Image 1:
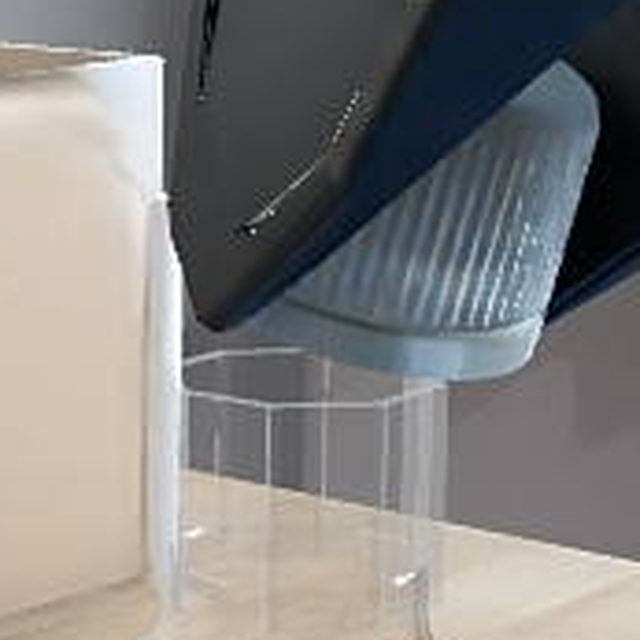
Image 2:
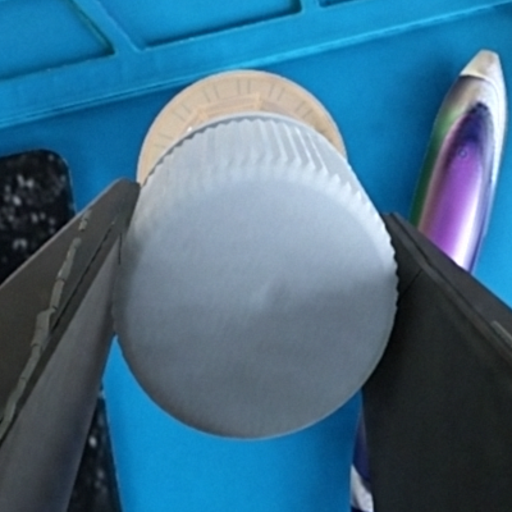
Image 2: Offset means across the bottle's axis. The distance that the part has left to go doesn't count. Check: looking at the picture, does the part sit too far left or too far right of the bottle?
Too far right
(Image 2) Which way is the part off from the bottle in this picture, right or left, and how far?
Right, 1.0 mm
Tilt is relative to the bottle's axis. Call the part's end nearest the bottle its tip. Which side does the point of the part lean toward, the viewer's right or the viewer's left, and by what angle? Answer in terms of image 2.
The viewer's left, 2°
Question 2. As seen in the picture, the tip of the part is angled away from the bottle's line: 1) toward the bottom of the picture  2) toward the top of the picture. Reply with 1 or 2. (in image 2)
2
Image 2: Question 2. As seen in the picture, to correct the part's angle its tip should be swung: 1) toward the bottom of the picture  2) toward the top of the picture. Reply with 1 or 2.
1
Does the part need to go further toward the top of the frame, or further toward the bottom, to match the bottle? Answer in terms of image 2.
Further toward the top
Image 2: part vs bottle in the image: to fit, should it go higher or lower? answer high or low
high
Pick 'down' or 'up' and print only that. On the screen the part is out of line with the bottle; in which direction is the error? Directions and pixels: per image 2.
down
